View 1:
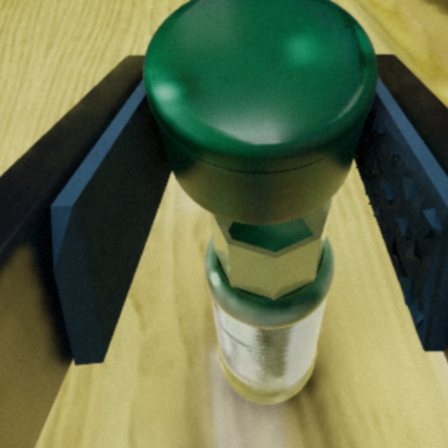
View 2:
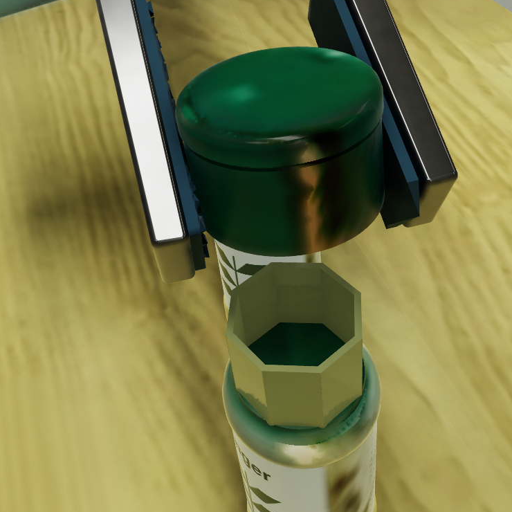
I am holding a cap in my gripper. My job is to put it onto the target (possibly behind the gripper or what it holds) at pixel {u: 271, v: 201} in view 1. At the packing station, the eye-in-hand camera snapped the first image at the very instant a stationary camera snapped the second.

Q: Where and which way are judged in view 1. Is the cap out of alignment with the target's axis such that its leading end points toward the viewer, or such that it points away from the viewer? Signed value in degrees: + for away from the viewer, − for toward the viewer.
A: 9
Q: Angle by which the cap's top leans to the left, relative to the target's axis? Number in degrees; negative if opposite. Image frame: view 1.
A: 0
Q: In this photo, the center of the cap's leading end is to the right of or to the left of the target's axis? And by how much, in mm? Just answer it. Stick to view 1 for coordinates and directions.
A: Left, 2 mm
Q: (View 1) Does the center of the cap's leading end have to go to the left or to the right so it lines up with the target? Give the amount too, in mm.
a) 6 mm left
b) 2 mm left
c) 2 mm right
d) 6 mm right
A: c
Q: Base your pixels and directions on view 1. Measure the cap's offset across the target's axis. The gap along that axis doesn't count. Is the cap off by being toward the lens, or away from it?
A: Toward the lens, 5 mm.
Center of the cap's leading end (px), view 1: [261, 140]
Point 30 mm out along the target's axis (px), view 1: [273, 109]
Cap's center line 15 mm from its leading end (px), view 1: [261, 88]
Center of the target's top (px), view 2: [293, 313]
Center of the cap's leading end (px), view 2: [289, 197]
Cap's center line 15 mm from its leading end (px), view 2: [281, 127]
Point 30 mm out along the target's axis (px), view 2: [284, 209]
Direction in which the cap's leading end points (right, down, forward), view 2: [0.14, 0.85, 0.51]
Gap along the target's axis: 27 mm
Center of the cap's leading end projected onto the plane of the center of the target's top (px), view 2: [296, 291]
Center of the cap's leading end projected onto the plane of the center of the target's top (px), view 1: [261, 221]
